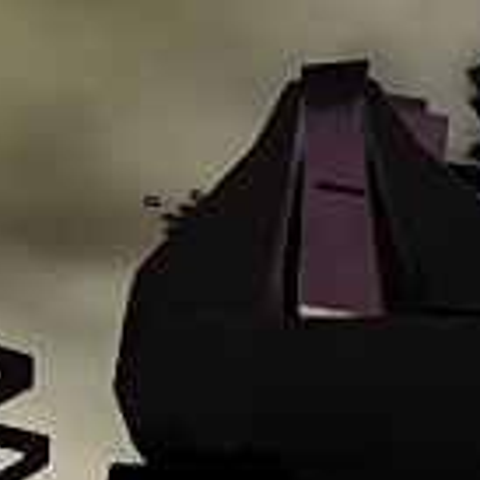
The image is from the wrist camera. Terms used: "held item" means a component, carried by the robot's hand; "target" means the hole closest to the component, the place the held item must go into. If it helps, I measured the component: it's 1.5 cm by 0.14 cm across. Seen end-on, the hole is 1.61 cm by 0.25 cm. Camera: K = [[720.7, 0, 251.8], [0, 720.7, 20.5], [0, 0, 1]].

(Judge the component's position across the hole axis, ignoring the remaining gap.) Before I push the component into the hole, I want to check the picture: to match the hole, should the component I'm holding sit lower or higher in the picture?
lower
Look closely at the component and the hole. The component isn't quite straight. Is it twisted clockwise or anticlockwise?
anticlockwise
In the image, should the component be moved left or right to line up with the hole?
Right
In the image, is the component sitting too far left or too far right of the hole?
Left
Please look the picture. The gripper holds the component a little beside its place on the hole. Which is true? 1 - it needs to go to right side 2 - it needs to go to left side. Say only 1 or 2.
1
